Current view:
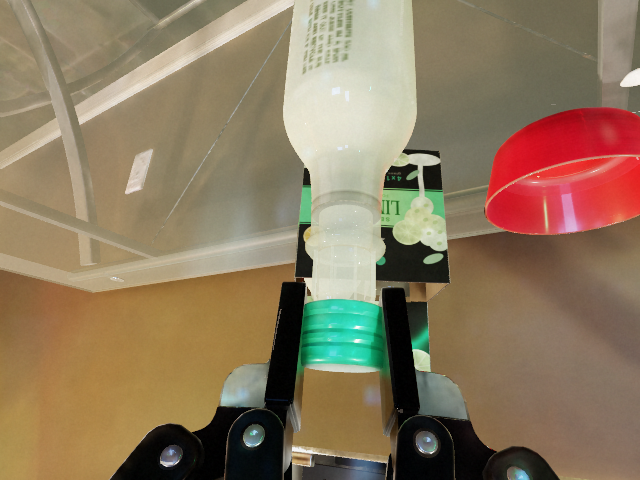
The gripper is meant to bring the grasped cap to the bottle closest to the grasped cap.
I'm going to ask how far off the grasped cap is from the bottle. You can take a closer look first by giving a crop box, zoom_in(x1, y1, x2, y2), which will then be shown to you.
zoom_in(290, 270, 430, 410)
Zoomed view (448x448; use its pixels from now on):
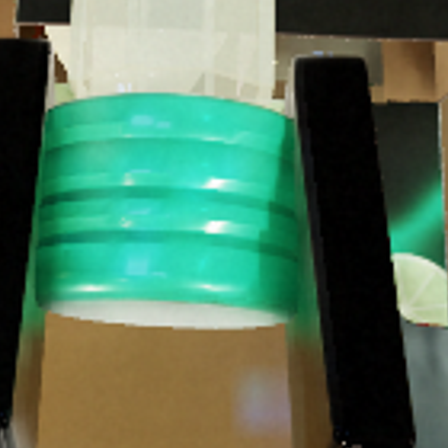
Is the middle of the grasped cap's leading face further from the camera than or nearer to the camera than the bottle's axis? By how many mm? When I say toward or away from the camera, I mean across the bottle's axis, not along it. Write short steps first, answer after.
Leading end at [169, 124], bottle at [171, 92]
Gap along the axis ≈ 2.4 mm
Pushed straight on, it lands at [170, 100]
Its miss has a component of 7.6 px further from the camera
Scale that way ≈ 2.47 px/mm
Offset = 7.6 / 2.47 = 3.1 mm
So: 3.1 mm further
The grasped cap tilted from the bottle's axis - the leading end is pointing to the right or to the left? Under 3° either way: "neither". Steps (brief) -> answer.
Leading end at [169, 124]
10 mm back along its center line: [166, 230]
If it were straight, that would be at [166, 230]
The difference has a component of 0.0 px to the left
At about 10.75 px/mm, that's 0.0 / 10.75 = 0.0 mm
Its back end leans asin(0.0 / 10) = 0° that way
So: neither
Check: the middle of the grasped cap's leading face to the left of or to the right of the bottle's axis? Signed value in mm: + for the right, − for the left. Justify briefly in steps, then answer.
Leading end at [169, 124], bottle at [171, 92]
Gap along the axis ≈ 2.4 mm
Pushed straight on, it lands at [170, 100]
Its miss has a component of 0.3 px to the left
Scale that way ≈ 10.46 px/mm
Offset = 0.3 / 10.46 = 0.0 mm
So: 0.0
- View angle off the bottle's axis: 76°
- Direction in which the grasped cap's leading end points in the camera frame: [0.06, -0.92, 0.39]
